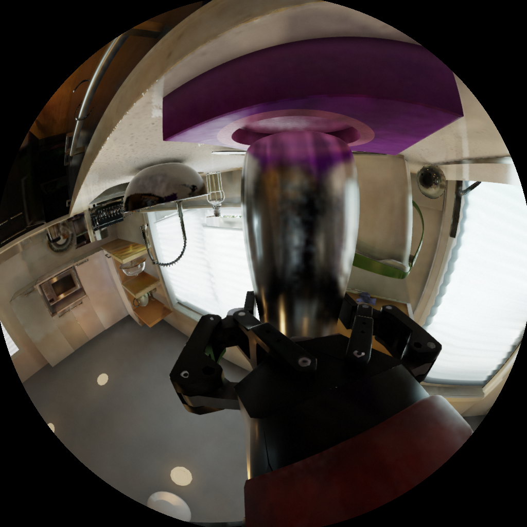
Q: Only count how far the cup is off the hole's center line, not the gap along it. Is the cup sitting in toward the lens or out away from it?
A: out
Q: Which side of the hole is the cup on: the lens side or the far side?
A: the far side
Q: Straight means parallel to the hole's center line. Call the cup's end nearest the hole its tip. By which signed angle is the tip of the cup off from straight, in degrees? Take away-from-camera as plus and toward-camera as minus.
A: +9°
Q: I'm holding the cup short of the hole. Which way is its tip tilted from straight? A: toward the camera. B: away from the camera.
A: B
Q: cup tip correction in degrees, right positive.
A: 2
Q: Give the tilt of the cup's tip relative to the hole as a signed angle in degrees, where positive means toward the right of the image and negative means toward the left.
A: -2°
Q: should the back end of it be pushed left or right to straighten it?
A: left
